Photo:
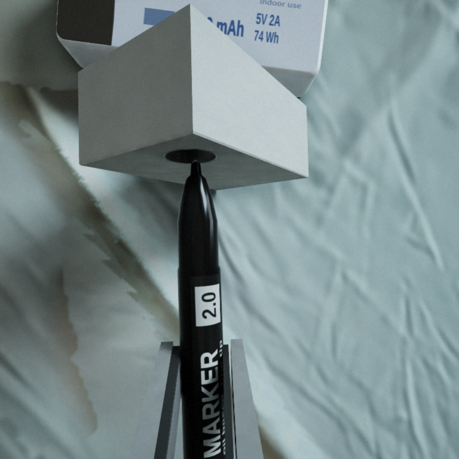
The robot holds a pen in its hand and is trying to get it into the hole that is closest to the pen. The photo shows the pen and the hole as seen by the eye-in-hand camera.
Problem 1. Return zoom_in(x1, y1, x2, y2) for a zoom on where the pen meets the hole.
zoom_in(100, 120, 280, 300)
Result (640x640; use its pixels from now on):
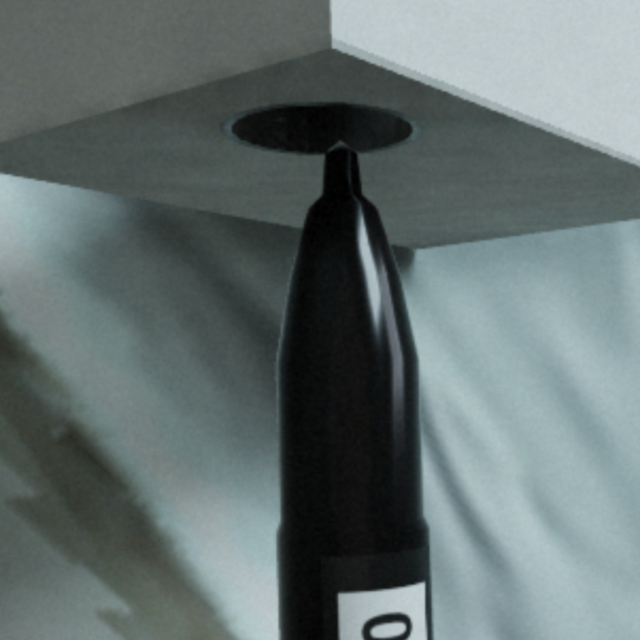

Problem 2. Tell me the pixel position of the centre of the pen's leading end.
(340, 140)

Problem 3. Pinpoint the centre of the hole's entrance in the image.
(323, 131)

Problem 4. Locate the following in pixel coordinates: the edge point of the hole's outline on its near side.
(321, 105)

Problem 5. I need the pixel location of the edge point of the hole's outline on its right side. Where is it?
(413, 131)

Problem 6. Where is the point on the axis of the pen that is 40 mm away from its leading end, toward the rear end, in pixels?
(353, 549)

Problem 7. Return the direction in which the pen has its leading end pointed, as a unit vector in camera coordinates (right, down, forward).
[-0.03, -1.00, 0.02]

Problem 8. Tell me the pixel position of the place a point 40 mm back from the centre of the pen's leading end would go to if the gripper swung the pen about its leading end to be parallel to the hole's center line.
(349, 549)

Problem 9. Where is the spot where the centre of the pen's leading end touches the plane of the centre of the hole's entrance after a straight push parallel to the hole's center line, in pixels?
(340, 132)
